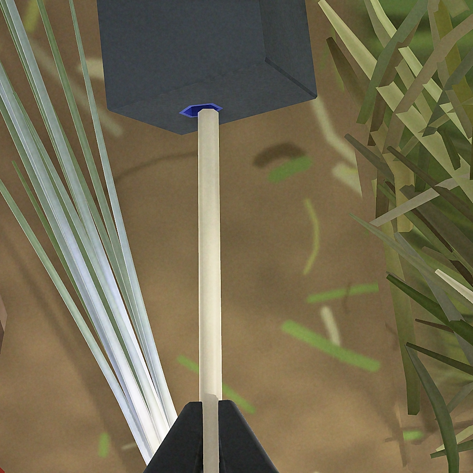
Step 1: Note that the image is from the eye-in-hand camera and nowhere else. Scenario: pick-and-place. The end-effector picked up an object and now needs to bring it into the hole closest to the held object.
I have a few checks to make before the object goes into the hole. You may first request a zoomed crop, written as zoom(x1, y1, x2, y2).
zoom(130, 60, 290, 220)
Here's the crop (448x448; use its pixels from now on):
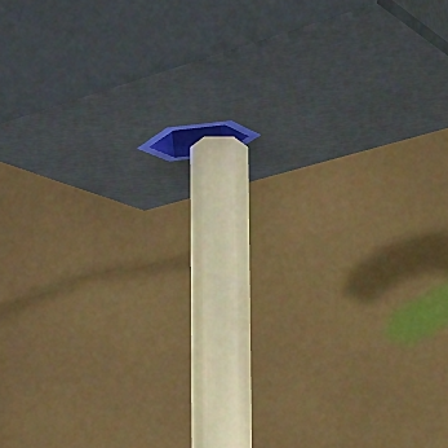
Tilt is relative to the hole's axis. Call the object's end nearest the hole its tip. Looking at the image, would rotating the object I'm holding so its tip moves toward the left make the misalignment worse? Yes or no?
No
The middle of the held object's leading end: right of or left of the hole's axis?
right
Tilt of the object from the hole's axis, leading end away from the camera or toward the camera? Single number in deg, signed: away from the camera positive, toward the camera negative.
+6
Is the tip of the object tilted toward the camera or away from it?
away
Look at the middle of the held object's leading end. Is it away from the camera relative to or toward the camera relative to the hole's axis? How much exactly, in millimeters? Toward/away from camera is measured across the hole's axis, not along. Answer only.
away, 0.2 mm
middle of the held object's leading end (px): [219, 147]
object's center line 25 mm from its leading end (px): [221, 441]
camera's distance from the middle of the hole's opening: 13.0 cm
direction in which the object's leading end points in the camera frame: [-0.02, -0.98, 0.19]
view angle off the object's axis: 66 degrees
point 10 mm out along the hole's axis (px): [212, 259]
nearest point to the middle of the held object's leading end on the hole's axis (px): [199, 148]
